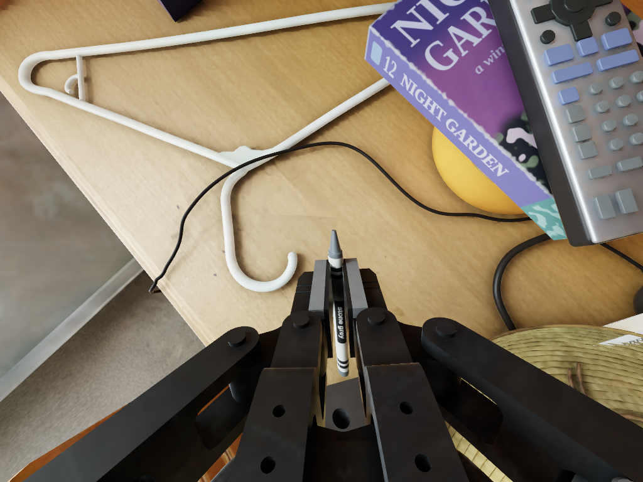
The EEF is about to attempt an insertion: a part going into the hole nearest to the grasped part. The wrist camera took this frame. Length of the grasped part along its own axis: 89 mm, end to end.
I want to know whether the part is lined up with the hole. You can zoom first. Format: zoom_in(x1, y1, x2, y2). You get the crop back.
zoom_in(280, 280, 440, 440)
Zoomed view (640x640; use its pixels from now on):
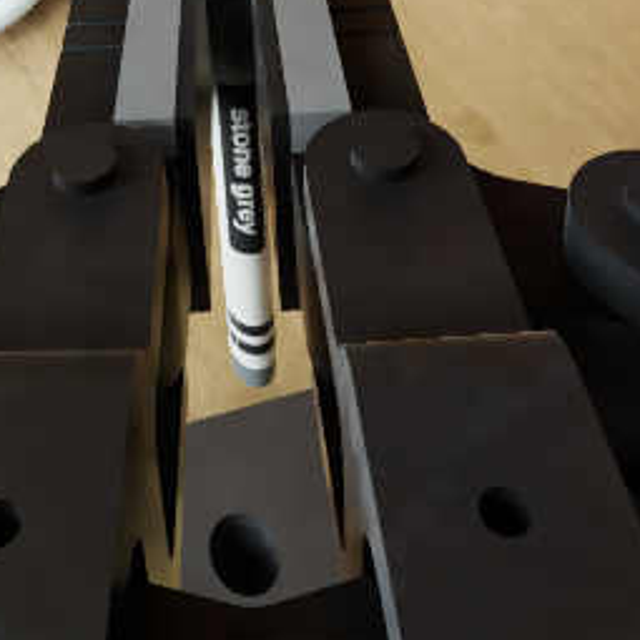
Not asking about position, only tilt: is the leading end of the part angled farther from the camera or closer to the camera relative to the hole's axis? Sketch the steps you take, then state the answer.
If it were straight, the part would be seen about 42° from end-on
It's seen about 36° from end-on
Its back end leans 42 - 36 = 6° closer to the camera, so its leading end points farther from the camera
=> farther
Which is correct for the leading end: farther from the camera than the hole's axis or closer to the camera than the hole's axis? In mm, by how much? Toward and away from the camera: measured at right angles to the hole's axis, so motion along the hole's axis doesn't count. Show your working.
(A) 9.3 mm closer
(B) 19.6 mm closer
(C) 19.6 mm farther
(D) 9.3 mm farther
Leading end at (254, 367), hole at (244, 553)
Gap along the axis ≈ 24.7 mm
Pushed straight in, it lands at (263, 491)
Its miss has a component of 60.9 px farther from the camera
Scale that way ≈ 6.57 px/mm
Offset = 60.9 / 6.57 = 9.3 mm
=> D
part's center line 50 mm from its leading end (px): (234, 91)
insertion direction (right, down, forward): [0.08, 0.93, 0.37]
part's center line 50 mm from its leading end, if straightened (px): (232, 64)
